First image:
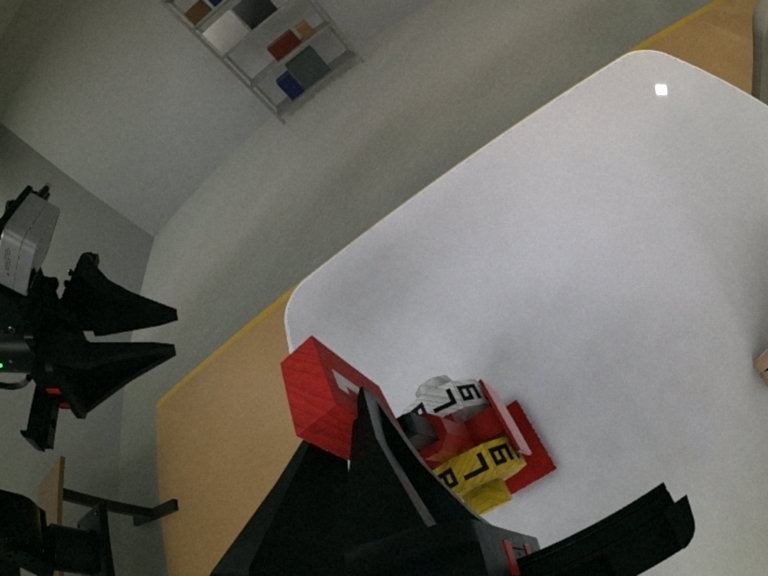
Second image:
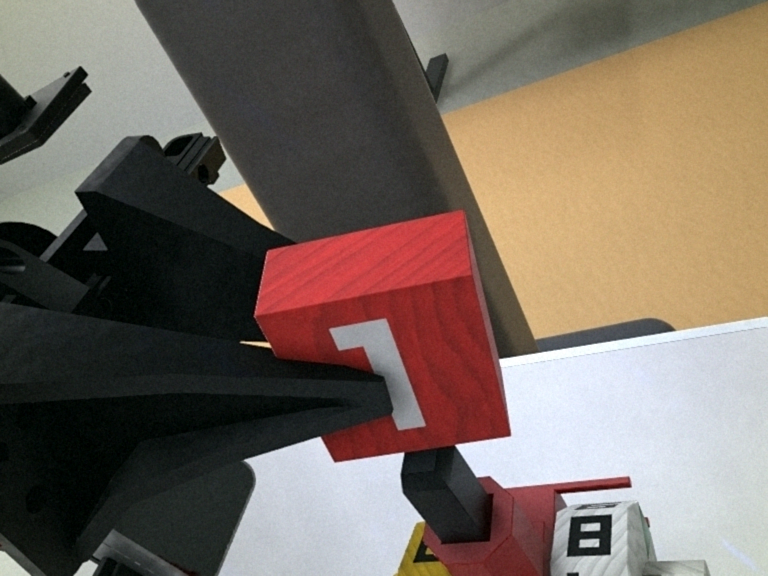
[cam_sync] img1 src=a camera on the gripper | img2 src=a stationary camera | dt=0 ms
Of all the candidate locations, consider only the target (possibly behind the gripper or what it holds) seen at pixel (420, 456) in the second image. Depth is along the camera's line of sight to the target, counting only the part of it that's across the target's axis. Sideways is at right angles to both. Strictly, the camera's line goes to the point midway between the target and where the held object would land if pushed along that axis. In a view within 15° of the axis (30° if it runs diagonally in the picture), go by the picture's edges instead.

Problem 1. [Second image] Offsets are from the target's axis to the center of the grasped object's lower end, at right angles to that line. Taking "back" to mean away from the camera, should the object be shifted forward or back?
forward
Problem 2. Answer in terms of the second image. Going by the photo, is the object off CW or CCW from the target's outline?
It's off 15° CCW.
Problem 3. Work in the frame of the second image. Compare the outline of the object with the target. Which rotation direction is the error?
Counterclockwise
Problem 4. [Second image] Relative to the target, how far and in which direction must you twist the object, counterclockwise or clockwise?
Twist it 15° clockwise.
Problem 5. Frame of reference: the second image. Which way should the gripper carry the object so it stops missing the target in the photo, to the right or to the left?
It should carry it to the left.
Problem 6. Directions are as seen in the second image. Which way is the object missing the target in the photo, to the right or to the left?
It's missing it to the right.
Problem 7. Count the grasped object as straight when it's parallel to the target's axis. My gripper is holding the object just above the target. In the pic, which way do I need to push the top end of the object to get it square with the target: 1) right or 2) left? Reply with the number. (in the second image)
2
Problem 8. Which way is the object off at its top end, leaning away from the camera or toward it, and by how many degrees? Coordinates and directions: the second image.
Toward the camera, 8°
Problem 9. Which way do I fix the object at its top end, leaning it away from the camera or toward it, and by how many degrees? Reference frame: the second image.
Away from the camera, 8°
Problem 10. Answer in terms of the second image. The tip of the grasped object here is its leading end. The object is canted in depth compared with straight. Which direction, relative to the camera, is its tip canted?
Away from the camera
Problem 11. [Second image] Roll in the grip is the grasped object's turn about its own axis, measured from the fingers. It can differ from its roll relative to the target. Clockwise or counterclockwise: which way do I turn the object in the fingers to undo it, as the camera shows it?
clockwise
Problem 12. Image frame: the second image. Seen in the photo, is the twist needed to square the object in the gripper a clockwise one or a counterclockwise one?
It's a clockwise twist.
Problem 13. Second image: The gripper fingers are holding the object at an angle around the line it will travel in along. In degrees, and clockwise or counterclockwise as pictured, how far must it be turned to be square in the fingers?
13 degrees, clockwise
